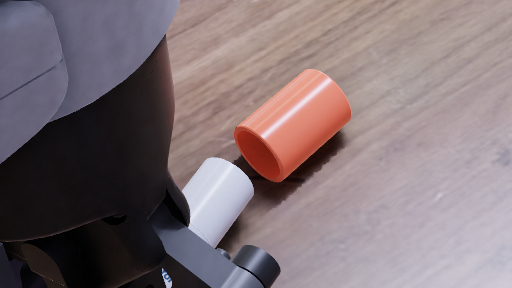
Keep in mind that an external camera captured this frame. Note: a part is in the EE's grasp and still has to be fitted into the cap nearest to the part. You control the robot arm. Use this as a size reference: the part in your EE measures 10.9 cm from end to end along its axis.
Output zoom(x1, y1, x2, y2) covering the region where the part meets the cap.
zoom(170, 80, 340, 250)
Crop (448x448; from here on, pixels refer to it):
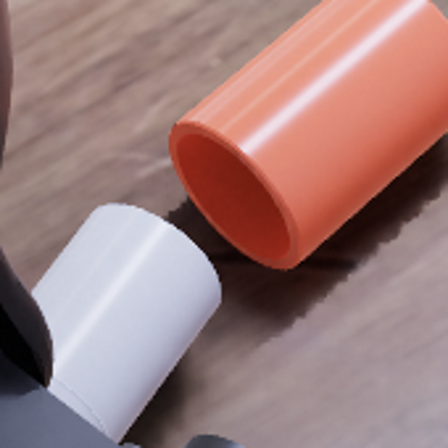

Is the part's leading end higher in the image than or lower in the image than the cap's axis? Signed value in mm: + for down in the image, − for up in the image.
-0.4

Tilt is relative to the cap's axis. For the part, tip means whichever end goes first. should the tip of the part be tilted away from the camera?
no

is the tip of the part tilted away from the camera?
yes

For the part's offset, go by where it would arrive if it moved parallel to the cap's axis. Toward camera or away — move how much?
2.9 mm away from the camera.

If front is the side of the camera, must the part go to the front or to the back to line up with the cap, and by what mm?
To the back, 2.9 mm.

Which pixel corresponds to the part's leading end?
(155, 259)

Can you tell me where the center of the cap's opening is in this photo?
(232, 197)

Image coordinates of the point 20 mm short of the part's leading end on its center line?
(73, 368)

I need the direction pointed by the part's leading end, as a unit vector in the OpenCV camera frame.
[0.52, -0.69, 0.51]

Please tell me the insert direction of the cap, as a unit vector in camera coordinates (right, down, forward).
[0.70, -0.60, 0.39]

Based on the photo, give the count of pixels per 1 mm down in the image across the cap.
7.5

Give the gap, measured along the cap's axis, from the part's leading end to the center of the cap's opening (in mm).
15.3 mm

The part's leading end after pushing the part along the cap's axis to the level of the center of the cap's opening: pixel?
(237, 189)

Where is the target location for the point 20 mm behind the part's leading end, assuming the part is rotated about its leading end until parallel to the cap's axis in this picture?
(46, 353)
